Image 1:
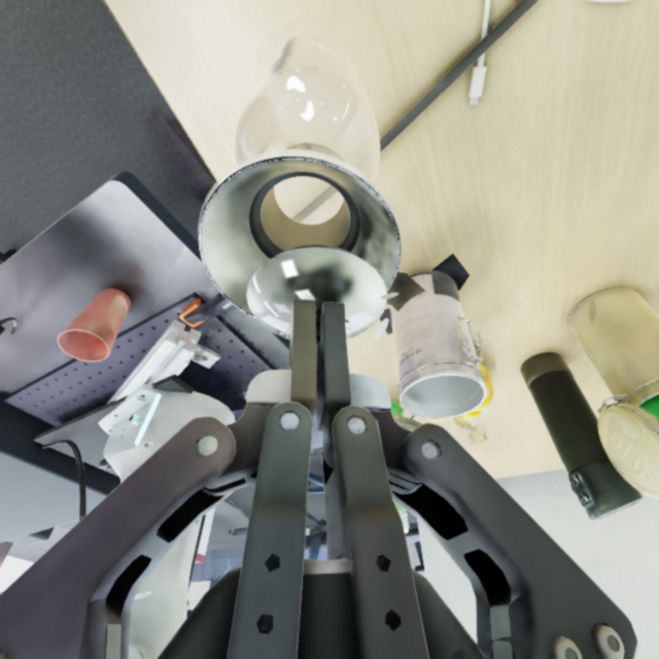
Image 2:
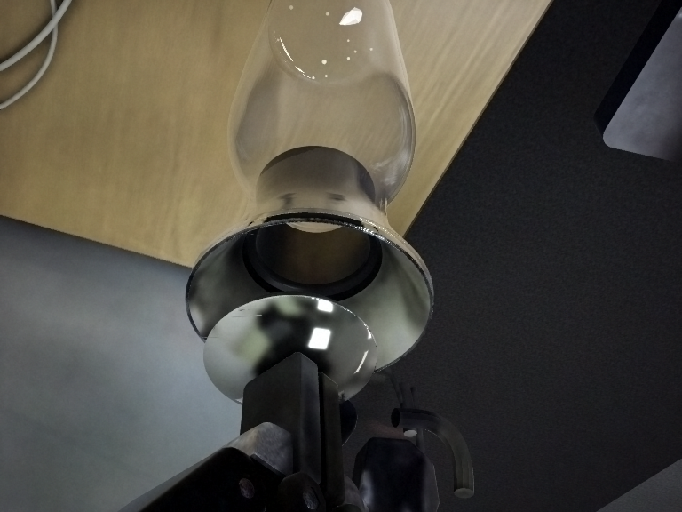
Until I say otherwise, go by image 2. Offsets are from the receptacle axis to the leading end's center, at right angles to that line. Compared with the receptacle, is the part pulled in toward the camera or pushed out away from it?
Pulled in

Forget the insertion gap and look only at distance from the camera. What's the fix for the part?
Move it away from the camera.

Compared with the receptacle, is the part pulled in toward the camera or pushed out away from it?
Pulled in

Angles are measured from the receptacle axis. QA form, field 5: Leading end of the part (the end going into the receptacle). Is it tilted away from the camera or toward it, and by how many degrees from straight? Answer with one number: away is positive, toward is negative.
6°

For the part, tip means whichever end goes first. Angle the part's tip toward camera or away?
toward

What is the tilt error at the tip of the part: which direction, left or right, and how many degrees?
Left, 3°

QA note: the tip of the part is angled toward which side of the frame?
Left

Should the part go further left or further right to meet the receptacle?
right

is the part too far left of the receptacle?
yes
